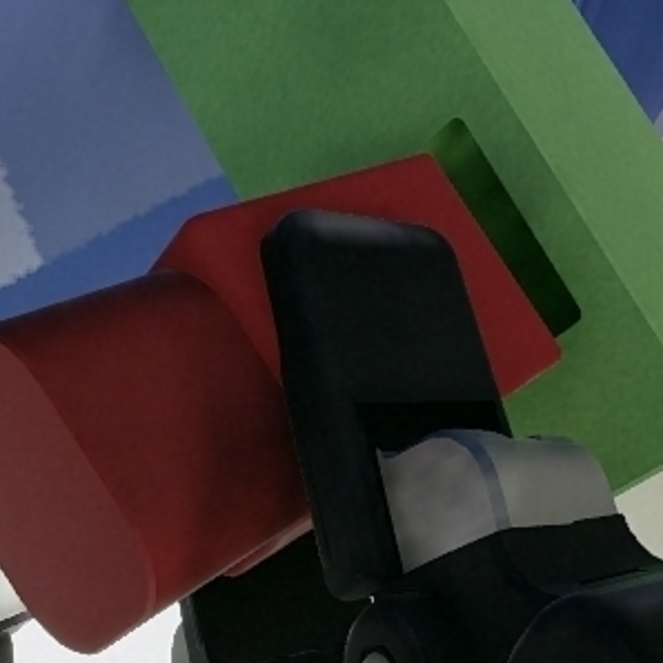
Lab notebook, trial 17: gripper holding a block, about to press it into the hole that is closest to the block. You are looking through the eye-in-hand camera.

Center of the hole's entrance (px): x=437, y=280
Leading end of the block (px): x=426, y=310
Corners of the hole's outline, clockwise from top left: x=311, y=249, x=458, y=112, x=585, y=316, x=418, y=433
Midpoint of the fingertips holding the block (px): x=286, y=309
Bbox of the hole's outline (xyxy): [311, 112, 585, 433]
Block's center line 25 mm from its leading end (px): x=293, y=375
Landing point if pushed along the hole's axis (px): x=447, y=306
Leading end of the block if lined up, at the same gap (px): x=415, y=283

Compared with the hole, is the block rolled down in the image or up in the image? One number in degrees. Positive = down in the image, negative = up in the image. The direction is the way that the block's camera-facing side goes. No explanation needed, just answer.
1

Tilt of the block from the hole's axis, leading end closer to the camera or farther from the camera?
Closer

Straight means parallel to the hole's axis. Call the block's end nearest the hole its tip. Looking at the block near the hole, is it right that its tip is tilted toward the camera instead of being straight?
Yes

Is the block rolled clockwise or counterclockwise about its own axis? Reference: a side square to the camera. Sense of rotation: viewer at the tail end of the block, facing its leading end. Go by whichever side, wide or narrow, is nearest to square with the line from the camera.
Counterclockwise

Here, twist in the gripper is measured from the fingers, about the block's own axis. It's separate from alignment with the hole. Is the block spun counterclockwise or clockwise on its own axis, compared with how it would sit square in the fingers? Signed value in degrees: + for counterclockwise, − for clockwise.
-1

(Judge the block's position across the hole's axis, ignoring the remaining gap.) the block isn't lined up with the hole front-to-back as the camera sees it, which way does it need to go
back, away from the camera

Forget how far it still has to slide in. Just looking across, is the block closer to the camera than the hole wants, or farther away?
closer

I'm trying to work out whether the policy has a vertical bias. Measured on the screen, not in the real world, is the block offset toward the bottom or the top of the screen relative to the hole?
Bottom

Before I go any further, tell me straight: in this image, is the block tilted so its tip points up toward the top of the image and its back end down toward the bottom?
Yes

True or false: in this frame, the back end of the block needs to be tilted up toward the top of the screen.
True
